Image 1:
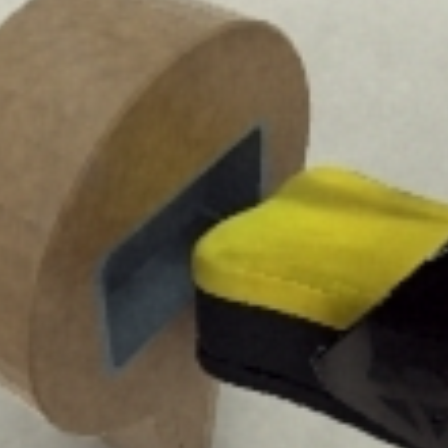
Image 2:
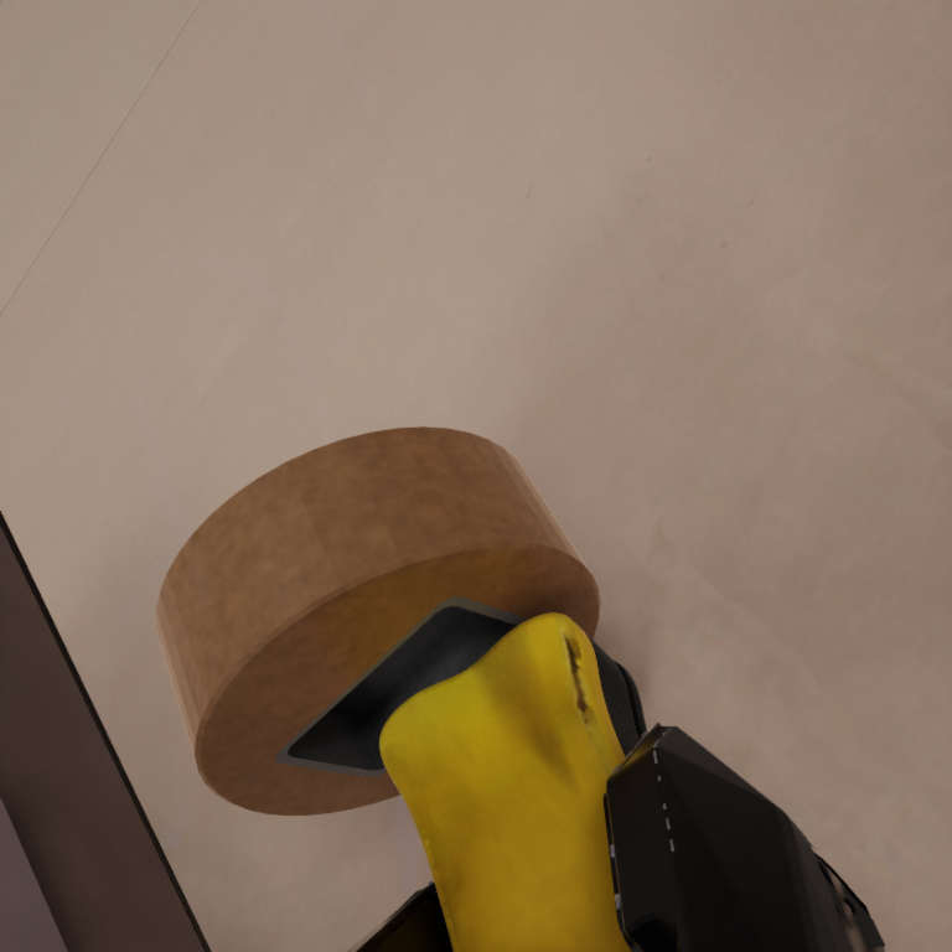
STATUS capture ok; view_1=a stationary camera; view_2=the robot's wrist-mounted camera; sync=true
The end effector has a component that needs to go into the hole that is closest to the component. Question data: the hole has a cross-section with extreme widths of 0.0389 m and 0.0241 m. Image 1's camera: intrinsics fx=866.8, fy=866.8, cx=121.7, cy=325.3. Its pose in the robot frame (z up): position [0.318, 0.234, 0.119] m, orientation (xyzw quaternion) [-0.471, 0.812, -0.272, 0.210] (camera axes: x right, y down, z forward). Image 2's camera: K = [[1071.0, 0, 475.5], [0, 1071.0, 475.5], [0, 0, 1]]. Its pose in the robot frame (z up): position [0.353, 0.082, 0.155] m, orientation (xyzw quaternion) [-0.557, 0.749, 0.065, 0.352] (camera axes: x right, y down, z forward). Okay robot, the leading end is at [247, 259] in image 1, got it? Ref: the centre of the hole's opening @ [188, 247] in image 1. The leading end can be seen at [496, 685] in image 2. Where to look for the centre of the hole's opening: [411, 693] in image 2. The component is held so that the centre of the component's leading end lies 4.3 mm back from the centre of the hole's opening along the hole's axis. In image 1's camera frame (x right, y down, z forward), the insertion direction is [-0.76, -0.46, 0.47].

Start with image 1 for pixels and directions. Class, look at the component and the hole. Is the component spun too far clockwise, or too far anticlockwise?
clockwise
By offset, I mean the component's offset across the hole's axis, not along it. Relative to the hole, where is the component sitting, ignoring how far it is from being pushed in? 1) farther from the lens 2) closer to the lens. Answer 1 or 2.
1
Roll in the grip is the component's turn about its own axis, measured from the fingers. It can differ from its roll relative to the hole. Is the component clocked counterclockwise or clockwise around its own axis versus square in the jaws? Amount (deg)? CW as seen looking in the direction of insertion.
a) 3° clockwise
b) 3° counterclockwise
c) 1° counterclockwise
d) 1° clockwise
a
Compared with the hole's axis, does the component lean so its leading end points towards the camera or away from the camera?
away
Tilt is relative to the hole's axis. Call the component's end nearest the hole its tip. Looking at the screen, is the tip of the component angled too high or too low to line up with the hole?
Too low
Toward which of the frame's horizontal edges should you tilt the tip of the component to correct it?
Toward the top edge
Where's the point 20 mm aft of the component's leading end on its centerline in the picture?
[354, 296]
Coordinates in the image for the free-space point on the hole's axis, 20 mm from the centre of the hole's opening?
[298, 304]
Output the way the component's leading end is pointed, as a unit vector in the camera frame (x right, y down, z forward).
[-0.72, -0.33, 0.61]
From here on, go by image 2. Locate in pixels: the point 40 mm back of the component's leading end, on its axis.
[585, 913]
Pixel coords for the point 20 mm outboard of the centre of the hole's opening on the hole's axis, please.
[462, 801]
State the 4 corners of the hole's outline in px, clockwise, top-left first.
[279, 757], [448, 601], [538, 633], [380, 771]
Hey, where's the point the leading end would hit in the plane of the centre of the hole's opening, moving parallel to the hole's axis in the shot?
[484, 664]
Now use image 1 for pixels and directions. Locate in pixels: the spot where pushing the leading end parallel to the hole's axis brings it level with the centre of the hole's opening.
[226, 248]
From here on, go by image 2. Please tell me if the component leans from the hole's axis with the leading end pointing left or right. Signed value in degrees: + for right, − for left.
5
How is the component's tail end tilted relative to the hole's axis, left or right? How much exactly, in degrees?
left, 5°
